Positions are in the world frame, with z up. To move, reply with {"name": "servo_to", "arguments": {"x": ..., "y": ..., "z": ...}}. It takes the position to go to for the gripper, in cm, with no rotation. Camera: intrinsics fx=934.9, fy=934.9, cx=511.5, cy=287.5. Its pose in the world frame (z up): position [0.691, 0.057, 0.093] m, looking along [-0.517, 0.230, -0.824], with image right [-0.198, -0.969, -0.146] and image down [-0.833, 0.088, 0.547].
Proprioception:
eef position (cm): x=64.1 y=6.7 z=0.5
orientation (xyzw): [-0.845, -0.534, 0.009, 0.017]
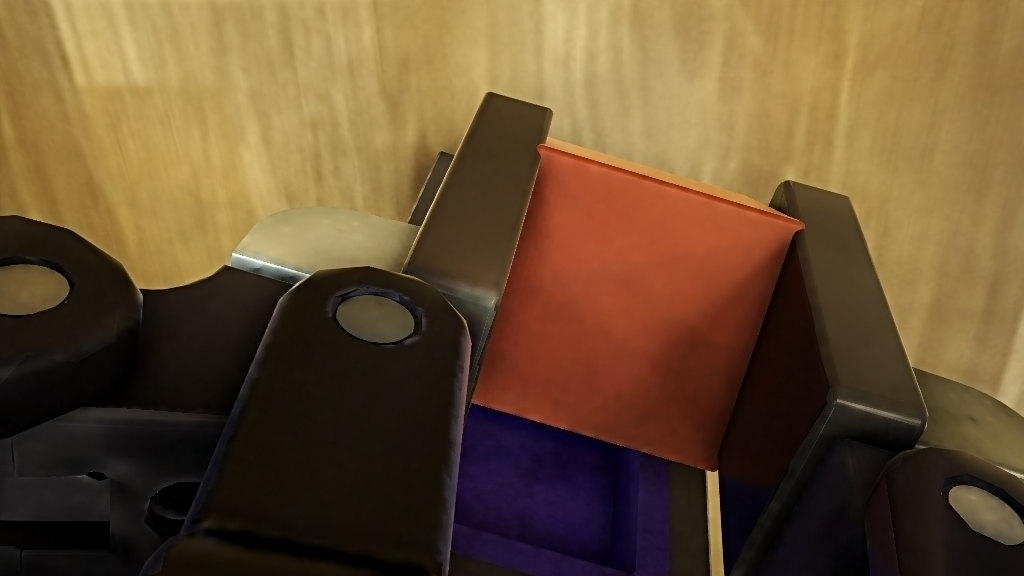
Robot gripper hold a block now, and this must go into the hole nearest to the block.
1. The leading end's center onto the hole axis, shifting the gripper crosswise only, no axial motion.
{"name": "servo_to", "arguments": {"x": 64.4, "y": 7.2, "z": 0.4}}
